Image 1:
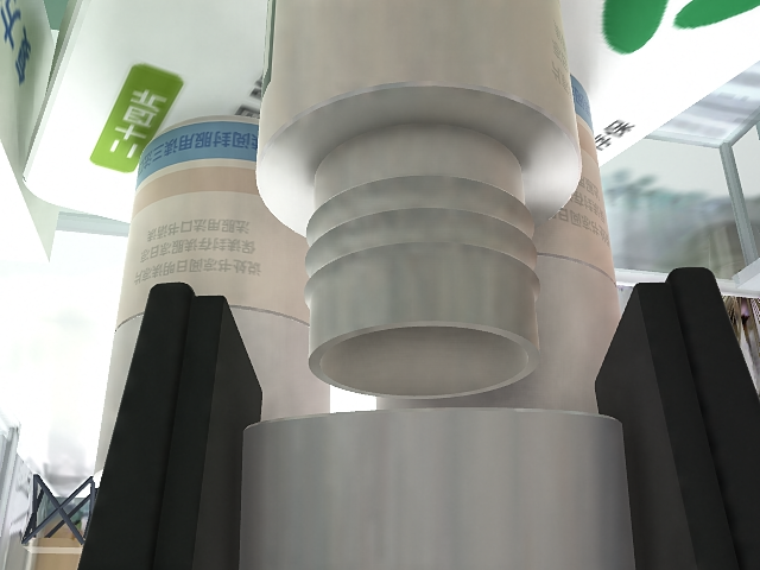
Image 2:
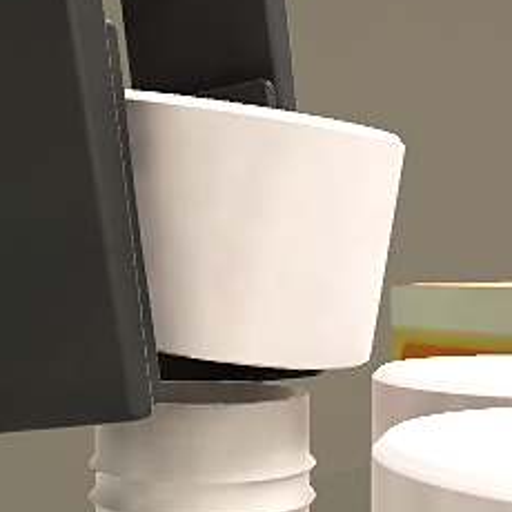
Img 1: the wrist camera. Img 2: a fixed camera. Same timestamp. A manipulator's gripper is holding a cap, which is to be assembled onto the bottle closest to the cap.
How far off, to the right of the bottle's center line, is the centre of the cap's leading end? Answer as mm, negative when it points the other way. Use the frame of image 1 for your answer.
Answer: 0.4
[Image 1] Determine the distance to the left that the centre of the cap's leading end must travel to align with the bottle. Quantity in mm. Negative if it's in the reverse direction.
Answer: 0.4
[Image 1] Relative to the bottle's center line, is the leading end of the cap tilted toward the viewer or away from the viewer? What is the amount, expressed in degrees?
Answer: toward, 10.0 deg
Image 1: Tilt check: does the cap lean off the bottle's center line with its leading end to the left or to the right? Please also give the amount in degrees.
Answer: right, 0.4 deg
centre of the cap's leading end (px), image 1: [430, 428]
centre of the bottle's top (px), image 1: [423, 365]
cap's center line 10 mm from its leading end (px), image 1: [432, 523]
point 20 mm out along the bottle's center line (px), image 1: [430, 550]
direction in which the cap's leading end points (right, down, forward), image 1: [-0.01, -0.96, 0.26]
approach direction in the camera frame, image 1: [-0.01, -0.90, 0.43]
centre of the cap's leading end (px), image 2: [204, 332]
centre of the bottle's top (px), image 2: [201, 391]
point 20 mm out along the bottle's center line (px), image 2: [200, 227]
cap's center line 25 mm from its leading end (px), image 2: [235, 128]
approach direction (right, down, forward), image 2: [0.01, 1.00, 0.02]
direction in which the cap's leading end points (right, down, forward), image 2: [-0.15, 0.98, 0.10]
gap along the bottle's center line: 7.2 mm
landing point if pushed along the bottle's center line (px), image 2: [204, 391]
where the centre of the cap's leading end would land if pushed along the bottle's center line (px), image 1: [427, 365]
